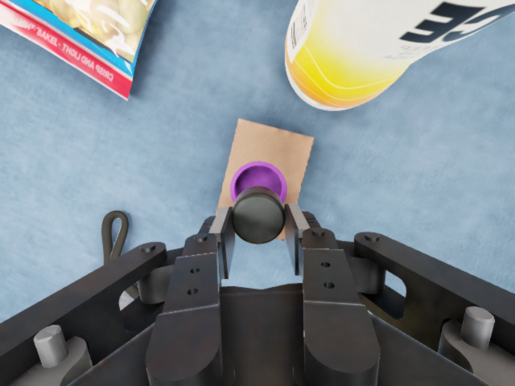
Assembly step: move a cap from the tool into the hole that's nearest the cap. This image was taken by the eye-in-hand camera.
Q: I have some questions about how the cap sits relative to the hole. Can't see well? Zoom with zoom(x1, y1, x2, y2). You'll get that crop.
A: zoom(190, 140, 330, 280)
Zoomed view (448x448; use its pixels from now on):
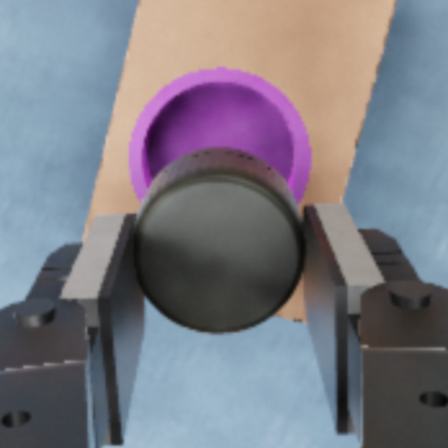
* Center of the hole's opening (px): (219, 159)
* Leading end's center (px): (219, 223)
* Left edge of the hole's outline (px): (141, 159)
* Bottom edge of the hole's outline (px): (219, 236)
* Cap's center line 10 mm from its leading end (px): (218, 242)
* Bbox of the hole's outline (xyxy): [141, 81, 297, 236]
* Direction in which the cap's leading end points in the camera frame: [0.02, -0.25, 0.97]
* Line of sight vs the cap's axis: 19°
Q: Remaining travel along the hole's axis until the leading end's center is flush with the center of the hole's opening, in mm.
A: Can't tell exactly when looking along the axis: about 3 to 20 mm. A look from the side would settle it.
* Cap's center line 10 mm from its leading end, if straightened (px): (218, 234)
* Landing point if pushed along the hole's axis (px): (219, 209)
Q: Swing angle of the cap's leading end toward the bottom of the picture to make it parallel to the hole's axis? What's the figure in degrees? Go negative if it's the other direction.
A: 8
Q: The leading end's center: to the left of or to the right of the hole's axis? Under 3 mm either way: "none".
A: none
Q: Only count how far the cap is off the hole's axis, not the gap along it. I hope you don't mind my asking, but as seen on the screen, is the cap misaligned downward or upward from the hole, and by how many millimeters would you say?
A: Downward, 10 mm
